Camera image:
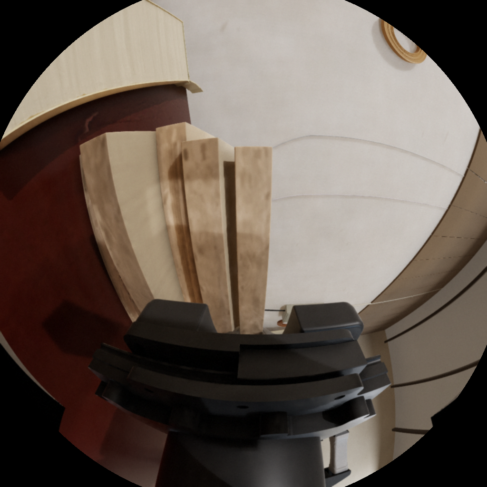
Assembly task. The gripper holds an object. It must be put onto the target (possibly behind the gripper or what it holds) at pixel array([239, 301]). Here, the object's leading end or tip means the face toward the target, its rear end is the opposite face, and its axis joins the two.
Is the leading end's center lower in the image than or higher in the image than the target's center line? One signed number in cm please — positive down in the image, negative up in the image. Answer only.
0.0
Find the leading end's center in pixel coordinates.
(244, 302)
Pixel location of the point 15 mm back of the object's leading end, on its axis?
(258, 302)
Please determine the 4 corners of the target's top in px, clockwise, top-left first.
(218, 136), (240, 151), (245, 336), (240, 396)
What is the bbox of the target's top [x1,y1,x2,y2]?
[218, 136, 245, 396]
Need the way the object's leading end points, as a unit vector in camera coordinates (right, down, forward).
[-1.00, -0.02, 0.06]
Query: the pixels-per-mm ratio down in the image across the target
1.0
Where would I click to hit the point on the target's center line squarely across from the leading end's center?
(243, 301)
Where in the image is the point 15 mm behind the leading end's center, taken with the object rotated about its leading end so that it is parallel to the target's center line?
(258, 302)
